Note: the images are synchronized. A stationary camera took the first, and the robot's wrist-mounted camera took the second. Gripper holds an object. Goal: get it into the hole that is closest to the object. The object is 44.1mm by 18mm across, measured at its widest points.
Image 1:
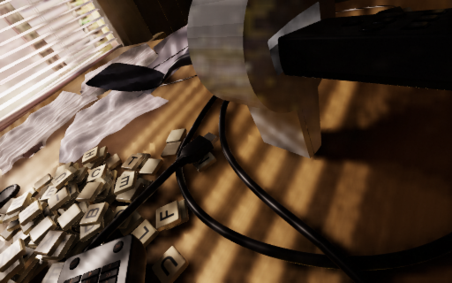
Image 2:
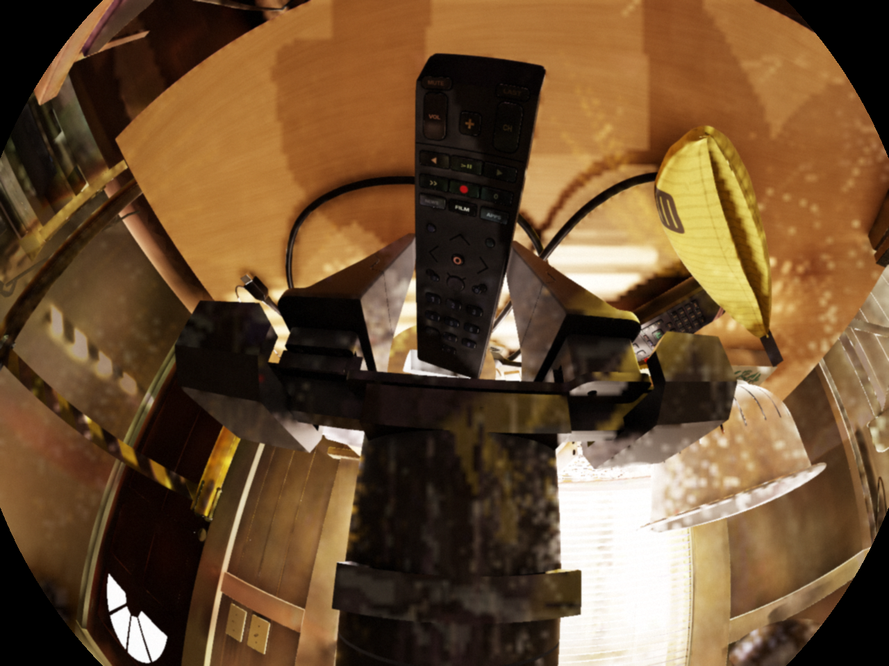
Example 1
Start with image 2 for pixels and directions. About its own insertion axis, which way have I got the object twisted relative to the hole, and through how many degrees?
Clockwise, through 12.5 degrees.

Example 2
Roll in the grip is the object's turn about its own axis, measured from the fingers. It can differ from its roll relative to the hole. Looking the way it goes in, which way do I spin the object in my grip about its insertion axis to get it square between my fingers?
Counterclockwise

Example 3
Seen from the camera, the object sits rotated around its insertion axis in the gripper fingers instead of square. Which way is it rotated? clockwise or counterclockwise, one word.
clockwise

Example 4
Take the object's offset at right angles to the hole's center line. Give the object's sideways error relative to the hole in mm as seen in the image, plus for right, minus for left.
+9 mm

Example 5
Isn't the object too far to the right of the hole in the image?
Yes

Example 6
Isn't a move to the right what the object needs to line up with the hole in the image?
No
